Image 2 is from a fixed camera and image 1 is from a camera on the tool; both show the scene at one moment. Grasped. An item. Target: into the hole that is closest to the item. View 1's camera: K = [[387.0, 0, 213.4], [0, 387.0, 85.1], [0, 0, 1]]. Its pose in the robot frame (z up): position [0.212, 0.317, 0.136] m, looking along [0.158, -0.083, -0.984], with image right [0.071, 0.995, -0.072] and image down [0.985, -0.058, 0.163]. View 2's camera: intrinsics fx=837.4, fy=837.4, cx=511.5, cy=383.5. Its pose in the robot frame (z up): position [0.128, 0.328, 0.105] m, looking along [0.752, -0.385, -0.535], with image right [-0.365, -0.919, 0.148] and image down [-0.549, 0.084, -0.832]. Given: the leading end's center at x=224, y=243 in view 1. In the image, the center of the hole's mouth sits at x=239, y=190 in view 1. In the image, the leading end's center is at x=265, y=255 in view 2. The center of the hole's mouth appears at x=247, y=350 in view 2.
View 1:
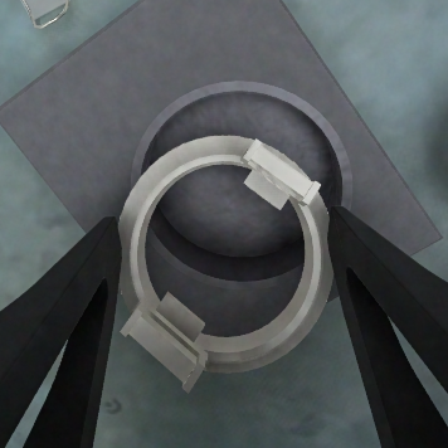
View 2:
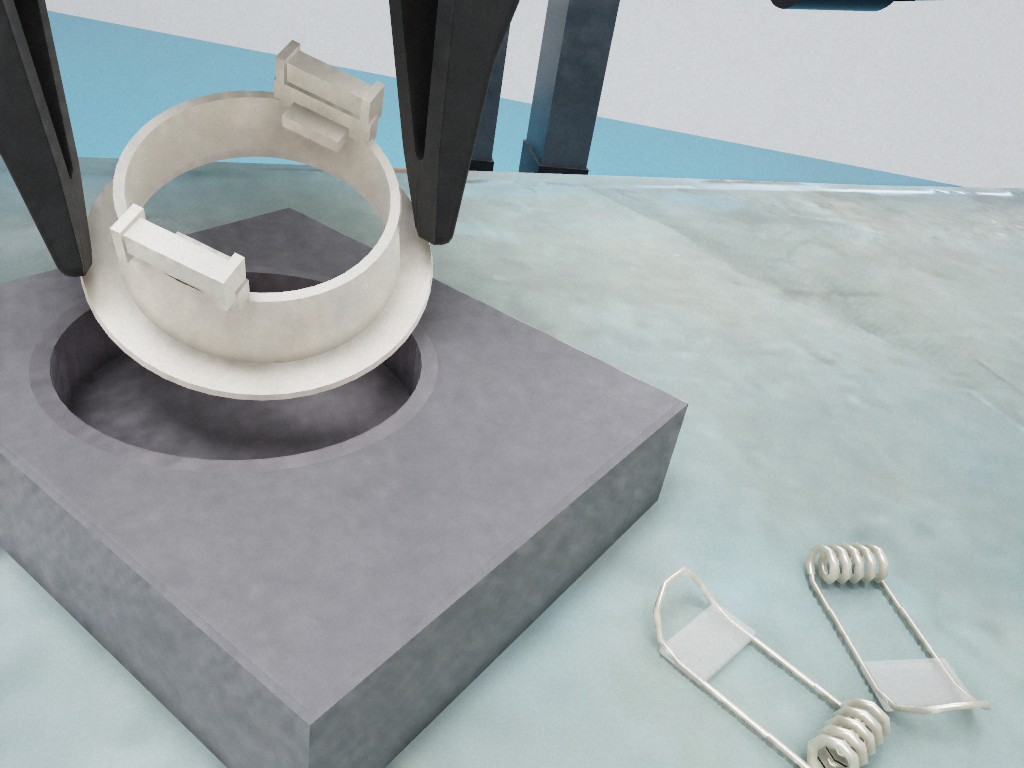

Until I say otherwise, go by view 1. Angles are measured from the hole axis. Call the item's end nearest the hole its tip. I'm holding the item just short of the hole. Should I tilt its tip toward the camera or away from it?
Toward the camera.

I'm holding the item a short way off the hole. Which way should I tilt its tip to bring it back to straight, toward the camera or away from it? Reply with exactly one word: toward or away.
toward

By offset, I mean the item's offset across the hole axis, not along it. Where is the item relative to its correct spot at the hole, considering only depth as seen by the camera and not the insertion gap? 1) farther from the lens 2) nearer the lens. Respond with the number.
1
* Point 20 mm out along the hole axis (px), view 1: x=238, y=222
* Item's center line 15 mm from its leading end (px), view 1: x=224, y=249
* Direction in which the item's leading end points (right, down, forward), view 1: [0.02, 0.30, 0.95]
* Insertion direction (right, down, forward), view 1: [0.07, -0.16, 0.98]
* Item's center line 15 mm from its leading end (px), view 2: x=263, y=200
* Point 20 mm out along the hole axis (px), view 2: x=244, y=250
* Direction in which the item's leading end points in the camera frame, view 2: [-0.22, 0.49, 0.84]
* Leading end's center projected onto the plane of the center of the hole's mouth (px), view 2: x=266, y=323
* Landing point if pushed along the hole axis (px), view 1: x=226, y=218
